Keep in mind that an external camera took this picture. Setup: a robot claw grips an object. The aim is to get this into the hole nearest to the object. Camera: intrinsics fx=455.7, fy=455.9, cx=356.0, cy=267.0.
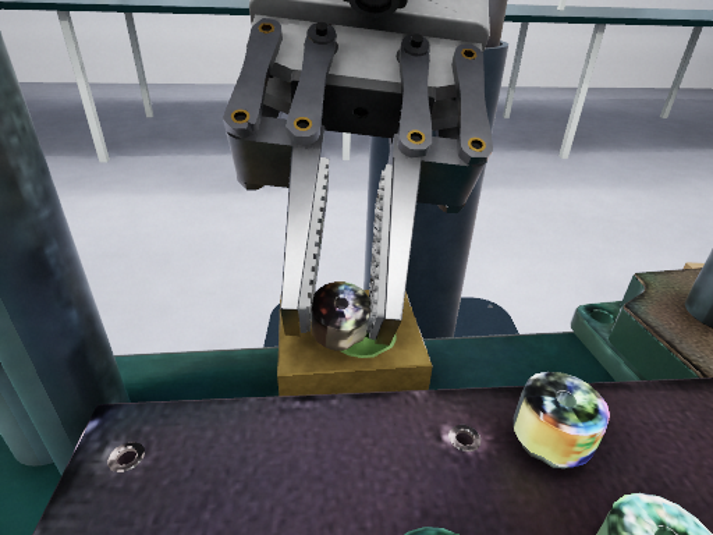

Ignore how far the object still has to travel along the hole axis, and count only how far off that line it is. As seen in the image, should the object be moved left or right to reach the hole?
Right
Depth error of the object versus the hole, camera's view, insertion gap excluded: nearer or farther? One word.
nearer
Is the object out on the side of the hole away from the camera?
No
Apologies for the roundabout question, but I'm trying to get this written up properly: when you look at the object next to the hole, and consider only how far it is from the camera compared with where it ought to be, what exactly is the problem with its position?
It's too close to the camera
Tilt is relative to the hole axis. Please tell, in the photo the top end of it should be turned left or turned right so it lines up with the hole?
left
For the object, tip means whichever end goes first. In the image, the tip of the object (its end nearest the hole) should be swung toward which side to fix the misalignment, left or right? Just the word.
right
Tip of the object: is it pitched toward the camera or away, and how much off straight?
Away, 16°
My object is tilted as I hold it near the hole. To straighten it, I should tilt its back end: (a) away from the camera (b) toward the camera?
a
